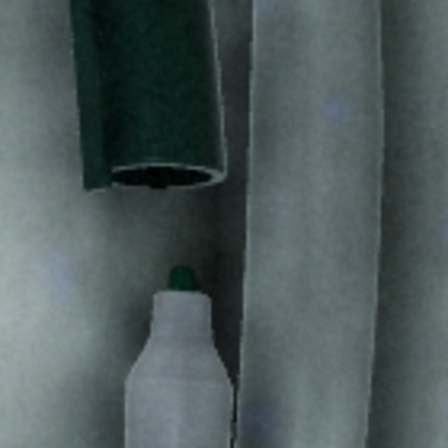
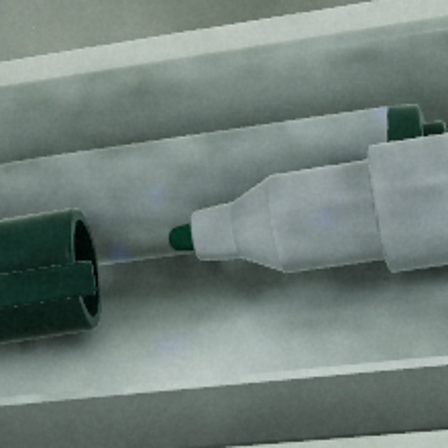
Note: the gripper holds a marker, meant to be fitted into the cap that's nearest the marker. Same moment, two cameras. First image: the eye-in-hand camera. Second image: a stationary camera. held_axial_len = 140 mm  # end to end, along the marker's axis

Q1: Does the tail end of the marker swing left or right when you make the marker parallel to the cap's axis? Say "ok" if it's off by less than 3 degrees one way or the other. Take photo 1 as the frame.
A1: Right

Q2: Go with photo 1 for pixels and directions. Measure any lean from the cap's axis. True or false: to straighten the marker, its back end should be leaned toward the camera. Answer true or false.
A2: false

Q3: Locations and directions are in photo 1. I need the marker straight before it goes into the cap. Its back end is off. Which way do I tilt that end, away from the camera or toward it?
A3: Away from the camera.

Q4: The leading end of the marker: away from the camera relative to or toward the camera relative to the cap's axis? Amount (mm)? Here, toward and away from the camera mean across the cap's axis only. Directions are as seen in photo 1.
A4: Toward, 0.3 mm
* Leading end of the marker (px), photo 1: [182, 265]
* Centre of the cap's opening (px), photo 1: [159, 177]
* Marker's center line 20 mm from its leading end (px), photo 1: [178, 413]
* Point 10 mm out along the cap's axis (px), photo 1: [163, 249]
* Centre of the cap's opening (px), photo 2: [86, 268]
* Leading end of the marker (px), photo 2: [169, 240]
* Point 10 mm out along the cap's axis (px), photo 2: [154, 257]
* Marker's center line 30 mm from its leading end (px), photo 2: [379, 208]
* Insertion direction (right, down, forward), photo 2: [-0.97, 0.18, 0.16]
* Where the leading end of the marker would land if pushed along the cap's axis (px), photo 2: [86, 253]
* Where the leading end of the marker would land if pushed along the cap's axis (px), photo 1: [177, 176]

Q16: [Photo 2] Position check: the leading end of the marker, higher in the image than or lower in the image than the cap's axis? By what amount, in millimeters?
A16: Higher, 2.0 mm

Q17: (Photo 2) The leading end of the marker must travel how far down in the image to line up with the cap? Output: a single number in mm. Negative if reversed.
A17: 2.0

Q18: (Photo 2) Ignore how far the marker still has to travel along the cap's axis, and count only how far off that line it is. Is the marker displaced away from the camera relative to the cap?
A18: Yes

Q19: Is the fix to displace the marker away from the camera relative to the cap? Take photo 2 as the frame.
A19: No
